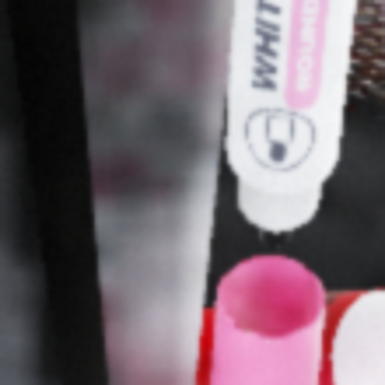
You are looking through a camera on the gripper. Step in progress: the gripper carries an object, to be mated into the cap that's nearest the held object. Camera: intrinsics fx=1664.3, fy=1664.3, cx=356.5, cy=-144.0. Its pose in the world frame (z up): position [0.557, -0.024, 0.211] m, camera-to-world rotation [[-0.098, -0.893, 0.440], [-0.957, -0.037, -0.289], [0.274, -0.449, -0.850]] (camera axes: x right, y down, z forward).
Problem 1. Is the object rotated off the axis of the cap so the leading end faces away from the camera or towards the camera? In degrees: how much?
9 deg away
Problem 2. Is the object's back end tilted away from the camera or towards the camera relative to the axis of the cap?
towards
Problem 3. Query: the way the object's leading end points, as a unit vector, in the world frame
[-0.34, -0.15, -0.93]
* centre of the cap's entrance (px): (271, 296)
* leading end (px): (274, 246)
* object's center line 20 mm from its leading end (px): (284, 114)
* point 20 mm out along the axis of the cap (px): (283, 145)
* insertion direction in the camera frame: [-0.08, 0.83, 0.56]
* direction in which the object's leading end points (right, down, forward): [-0.08, 0.73, 0.68]
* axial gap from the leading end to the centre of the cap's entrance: 6.9 mm
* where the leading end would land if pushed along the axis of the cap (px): (270, 295)
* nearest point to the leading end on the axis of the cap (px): (275, 246)
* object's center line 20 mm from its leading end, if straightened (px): (286, 88)
